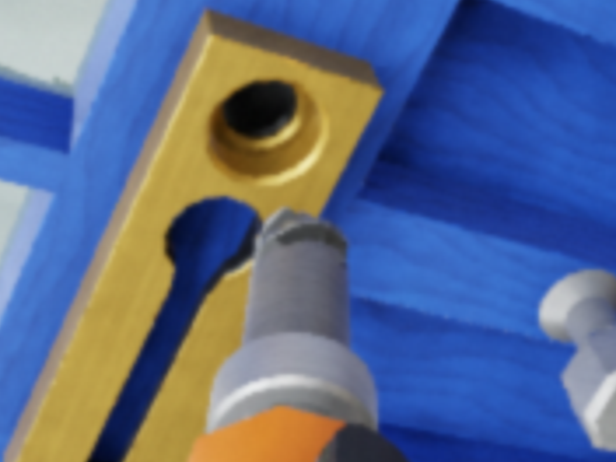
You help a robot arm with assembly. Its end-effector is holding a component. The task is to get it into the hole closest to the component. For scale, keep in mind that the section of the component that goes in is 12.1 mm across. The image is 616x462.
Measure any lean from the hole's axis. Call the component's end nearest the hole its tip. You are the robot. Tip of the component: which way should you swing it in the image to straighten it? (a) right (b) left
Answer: b

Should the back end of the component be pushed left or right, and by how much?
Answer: Right, 11°

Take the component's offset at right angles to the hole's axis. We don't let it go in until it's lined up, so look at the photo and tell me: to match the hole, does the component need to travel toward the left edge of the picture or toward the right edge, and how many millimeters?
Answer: Toward the left edge, 1.6 mm

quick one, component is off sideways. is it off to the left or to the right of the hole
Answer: to the right

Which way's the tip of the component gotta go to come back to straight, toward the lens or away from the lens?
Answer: Toward

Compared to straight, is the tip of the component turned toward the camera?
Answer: No

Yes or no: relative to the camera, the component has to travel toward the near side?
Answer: No
